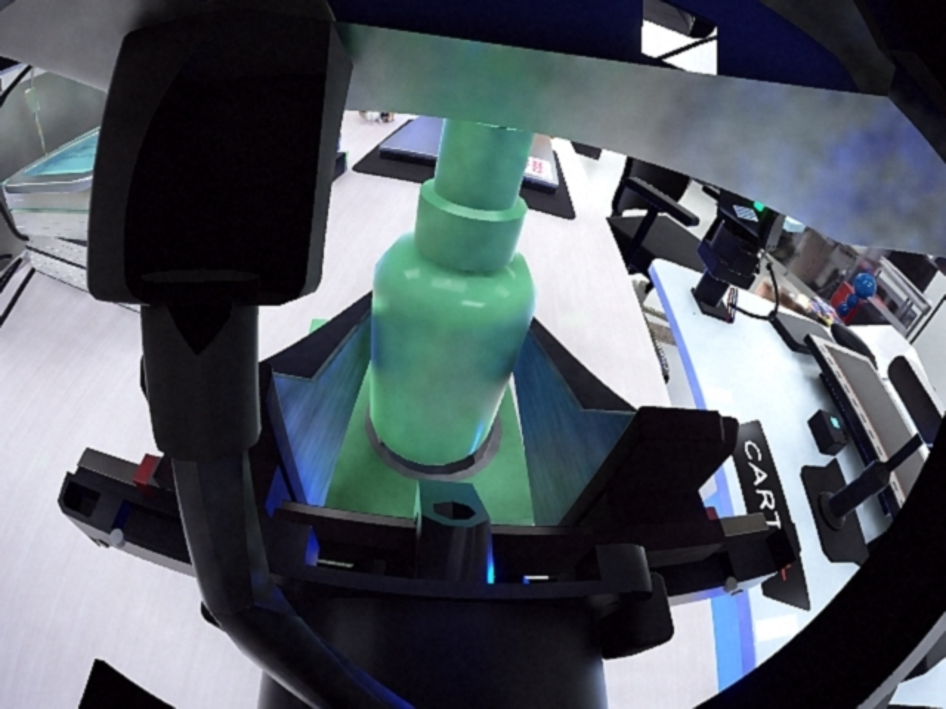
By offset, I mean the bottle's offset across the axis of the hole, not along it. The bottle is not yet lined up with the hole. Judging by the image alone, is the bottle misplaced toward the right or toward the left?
Toward the left
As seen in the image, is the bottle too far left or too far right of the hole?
Too far left
